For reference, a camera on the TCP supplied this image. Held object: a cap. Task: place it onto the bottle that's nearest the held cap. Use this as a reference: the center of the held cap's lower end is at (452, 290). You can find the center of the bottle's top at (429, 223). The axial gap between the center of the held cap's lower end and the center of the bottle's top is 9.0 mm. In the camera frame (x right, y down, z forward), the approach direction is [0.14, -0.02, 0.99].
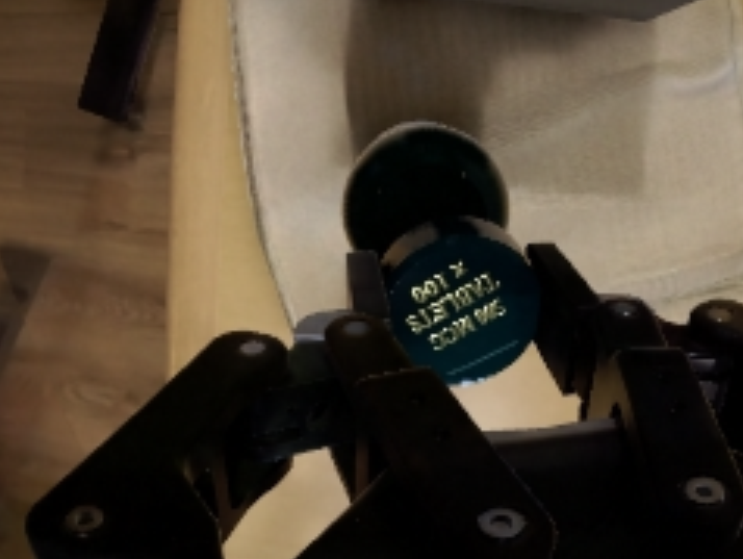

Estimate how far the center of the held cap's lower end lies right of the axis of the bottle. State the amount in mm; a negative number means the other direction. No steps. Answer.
5.7
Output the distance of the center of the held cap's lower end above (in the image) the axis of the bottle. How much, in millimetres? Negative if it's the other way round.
-15.4
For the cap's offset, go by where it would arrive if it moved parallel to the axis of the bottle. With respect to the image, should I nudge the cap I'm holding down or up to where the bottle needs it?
up
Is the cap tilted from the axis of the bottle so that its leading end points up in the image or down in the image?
up
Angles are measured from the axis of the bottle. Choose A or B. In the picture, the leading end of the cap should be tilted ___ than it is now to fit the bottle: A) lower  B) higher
A
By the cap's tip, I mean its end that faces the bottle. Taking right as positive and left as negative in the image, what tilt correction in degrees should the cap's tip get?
5°
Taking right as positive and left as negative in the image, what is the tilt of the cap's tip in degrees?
-5°
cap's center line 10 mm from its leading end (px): (458, 309)
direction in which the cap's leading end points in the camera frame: [0.05, -0.22, 0.97]
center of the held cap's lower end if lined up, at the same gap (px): (430, 229)
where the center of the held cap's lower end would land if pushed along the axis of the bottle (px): (449, 282)
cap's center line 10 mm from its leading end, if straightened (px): (455, 301)
